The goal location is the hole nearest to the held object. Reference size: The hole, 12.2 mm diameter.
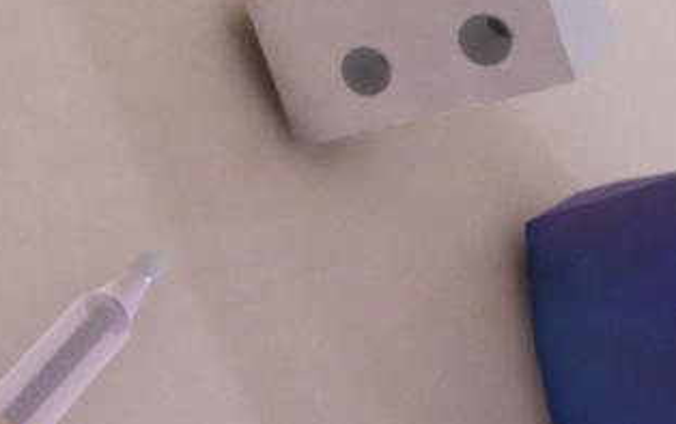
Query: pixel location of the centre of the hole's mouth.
[365, 71]
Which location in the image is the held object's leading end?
[152, 263]
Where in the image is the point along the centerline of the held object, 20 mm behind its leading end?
[89, 333]
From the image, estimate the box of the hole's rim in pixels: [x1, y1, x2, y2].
[341, 46, 390, 96]
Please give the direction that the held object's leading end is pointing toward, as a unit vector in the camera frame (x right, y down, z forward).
[0.53, -0.46, 0.71]
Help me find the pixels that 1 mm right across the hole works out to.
4.1
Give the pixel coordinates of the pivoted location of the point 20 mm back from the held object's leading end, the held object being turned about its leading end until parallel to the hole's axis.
[92, 313]
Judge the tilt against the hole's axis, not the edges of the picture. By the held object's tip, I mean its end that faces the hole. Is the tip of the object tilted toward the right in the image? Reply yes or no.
yes
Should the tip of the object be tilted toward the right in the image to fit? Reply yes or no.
no
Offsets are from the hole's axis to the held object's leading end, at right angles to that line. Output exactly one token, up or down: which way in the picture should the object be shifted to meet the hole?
down
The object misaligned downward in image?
No
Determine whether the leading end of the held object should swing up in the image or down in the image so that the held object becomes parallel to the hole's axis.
Down
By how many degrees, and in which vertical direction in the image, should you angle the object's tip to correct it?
12° down
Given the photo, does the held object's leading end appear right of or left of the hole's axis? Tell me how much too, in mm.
4 mm right
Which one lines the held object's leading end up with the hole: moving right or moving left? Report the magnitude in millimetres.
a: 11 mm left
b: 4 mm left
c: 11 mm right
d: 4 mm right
b
